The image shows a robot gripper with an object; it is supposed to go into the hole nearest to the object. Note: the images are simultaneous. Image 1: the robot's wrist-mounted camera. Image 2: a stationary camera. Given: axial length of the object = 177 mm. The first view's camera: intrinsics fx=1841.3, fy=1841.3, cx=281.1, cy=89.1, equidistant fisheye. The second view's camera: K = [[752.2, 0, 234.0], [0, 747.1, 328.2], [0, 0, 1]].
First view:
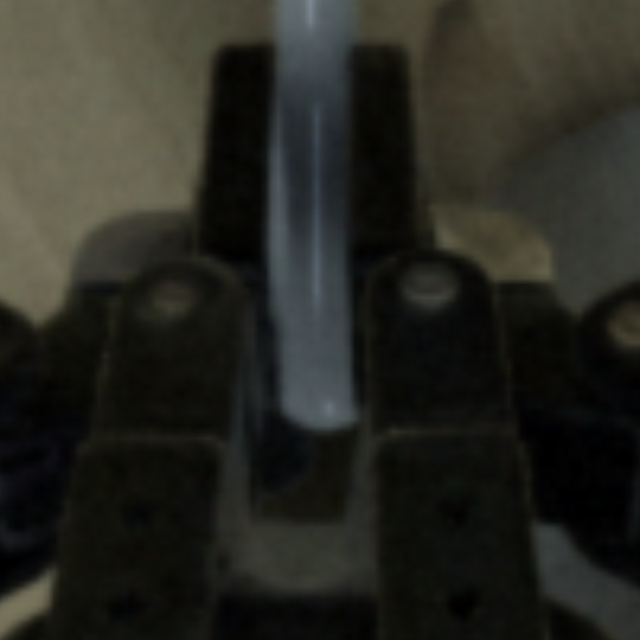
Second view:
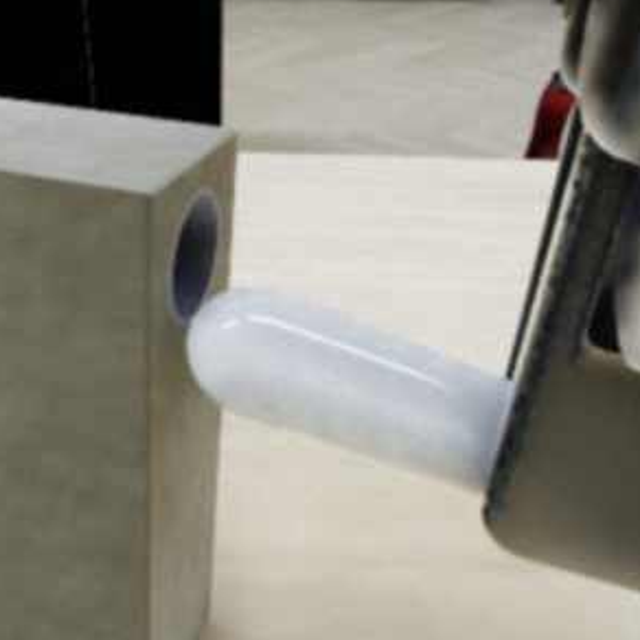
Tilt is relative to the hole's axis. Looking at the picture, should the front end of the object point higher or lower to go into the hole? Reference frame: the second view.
lower
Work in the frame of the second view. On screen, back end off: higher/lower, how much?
Lower, 8.6°
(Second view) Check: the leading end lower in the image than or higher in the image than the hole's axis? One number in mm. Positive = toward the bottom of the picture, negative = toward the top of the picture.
7.1
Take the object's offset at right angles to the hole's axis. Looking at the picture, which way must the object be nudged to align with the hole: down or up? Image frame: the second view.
Up
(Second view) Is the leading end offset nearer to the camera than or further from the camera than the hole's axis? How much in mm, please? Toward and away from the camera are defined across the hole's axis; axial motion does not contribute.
6.0 mm nearer
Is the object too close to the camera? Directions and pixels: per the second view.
Yes.
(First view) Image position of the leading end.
(323, 421)
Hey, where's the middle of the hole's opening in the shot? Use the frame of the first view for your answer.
(253, 455)
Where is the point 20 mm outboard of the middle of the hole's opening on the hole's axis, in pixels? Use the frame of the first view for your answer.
(232, 335)
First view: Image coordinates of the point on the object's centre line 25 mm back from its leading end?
(320, 248)
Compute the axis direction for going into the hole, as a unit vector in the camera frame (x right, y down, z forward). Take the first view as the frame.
[0.11, 0.82, 0.56]
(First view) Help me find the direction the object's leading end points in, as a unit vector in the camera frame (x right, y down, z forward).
[0.03, 0.89, 0.46]
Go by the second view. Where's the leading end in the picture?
(192, 326)
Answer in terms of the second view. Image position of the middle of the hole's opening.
(196, 257)
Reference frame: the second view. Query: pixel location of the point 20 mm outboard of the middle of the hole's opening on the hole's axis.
(382, 290)
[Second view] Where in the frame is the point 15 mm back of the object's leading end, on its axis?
(335, 378)
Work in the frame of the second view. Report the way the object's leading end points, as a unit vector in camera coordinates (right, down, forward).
[-0.92, -0.33, 0.22]
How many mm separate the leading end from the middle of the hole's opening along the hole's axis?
2.8 mm
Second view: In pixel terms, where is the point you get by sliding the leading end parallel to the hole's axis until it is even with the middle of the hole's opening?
(166, 321)
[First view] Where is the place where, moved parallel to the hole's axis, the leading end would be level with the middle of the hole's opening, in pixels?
(326, 437)
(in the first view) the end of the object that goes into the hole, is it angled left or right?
left
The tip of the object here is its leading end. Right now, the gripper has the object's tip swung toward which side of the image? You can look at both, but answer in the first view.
Left
